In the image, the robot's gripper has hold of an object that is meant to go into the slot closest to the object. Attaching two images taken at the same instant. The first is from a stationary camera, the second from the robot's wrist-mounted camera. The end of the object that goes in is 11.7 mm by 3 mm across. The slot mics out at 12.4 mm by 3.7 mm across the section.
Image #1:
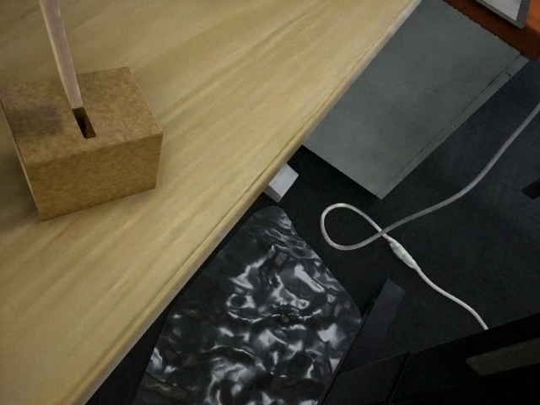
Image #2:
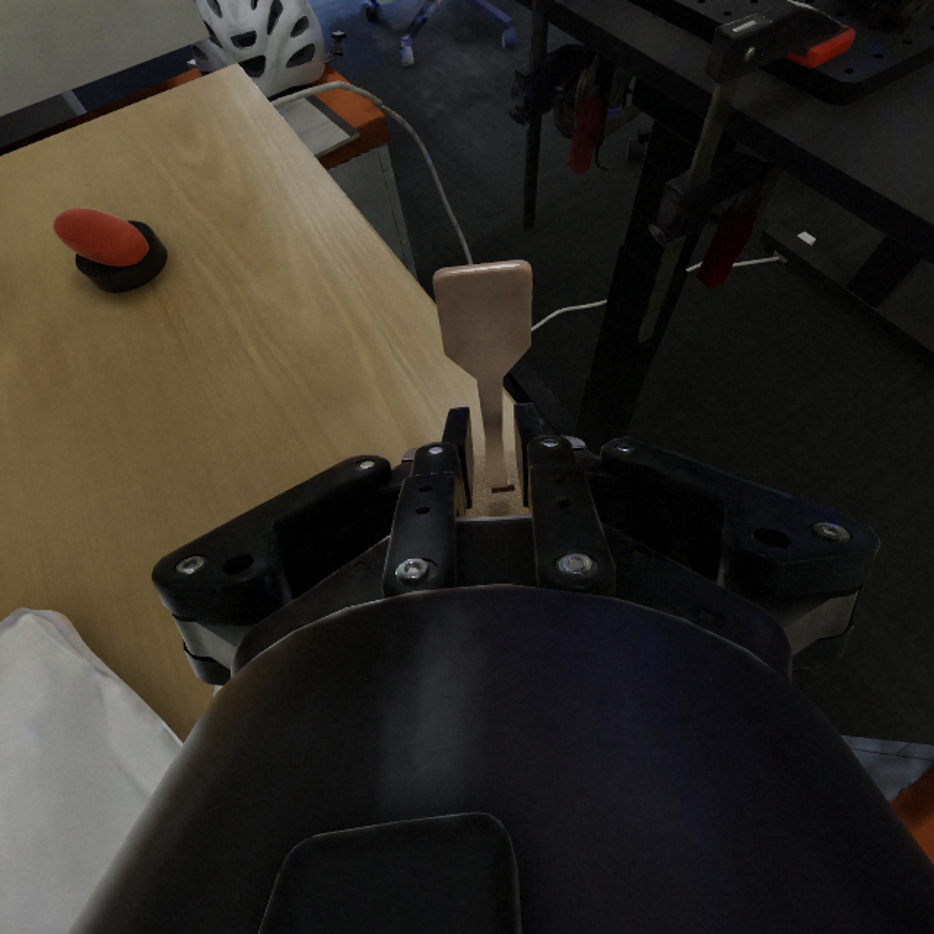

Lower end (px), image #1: (73,96)
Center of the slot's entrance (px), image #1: (84,122)
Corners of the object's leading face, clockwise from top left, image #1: (62,84), (72,82), (84,109), (73,112)
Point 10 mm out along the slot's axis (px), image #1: (81,101)
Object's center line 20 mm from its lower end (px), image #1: (59,44)
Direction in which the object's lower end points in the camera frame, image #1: [-0.22, 0.45, 0.86]
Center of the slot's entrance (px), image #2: (503,488)
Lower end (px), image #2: (497,485)
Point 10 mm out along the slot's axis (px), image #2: (502,481)
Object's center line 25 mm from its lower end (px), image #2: (496,467)
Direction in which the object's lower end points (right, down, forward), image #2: [0.08, 0.36, 0.93]
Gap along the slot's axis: 9.1 mm
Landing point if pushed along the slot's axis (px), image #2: (497,492)
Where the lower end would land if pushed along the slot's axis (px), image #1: (75,116)
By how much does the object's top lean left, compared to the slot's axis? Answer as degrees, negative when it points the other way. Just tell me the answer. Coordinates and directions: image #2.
0
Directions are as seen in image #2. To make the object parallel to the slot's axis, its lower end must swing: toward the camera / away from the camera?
Toward
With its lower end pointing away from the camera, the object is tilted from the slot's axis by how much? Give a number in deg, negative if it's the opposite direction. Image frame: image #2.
5
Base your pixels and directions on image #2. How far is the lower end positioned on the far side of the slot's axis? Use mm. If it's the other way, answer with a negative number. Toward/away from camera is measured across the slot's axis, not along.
-1.8
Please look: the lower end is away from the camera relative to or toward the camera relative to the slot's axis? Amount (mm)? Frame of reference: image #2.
1.8 mm toward
